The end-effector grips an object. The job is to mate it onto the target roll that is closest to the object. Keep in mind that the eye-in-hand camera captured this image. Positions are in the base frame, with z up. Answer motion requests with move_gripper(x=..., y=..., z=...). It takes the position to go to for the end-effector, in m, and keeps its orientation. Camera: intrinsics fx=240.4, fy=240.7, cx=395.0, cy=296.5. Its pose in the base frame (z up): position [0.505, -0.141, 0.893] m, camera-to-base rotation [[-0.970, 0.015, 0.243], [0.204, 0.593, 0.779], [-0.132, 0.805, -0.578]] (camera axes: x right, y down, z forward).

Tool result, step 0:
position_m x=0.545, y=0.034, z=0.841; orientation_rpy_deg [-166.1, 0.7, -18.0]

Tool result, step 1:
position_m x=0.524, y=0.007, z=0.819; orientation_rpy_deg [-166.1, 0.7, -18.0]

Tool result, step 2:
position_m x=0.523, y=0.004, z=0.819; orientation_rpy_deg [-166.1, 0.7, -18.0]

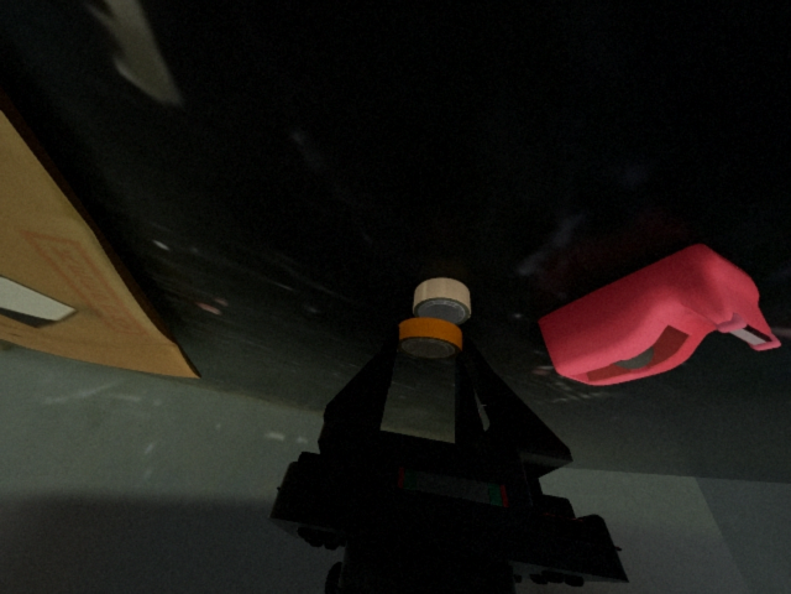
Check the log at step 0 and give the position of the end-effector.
x=0.545, y=0.034, z=0.841
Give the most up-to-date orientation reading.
[-166.1, 0.7, -18.0]
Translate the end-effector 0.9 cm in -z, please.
move_gripper(x=0.523, y=0.004, z=0.810)
